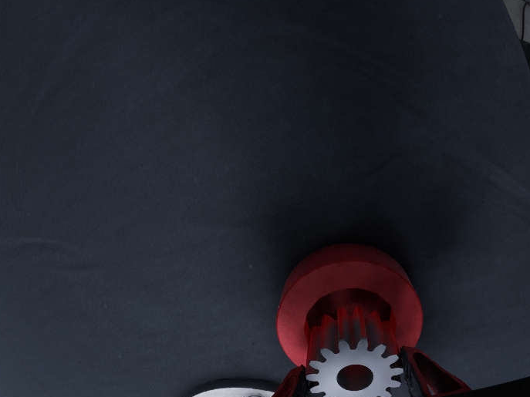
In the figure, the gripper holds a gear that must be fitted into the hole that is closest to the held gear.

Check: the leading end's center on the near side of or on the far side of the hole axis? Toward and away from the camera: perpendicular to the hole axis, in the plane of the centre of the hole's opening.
Far side

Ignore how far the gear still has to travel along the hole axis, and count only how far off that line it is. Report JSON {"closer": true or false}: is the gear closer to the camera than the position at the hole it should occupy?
{"closer": false}

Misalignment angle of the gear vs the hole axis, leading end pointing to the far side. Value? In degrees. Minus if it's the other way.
0

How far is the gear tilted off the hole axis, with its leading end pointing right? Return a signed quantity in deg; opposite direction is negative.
1

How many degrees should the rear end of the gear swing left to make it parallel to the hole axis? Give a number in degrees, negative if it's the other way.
-1

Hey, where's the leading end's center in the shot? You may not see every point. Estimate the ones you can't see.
(351, 342)

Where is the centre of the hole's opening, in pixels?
(350, 329)

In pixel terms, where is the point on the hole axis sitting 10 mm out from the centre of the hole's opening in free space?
(352, 341)

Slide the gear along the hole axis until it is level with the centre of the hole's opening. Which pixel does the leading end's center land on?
(351, 339)

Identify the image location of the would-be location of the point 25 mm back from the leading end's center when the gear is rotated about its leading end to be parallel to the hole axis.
(355, 377)
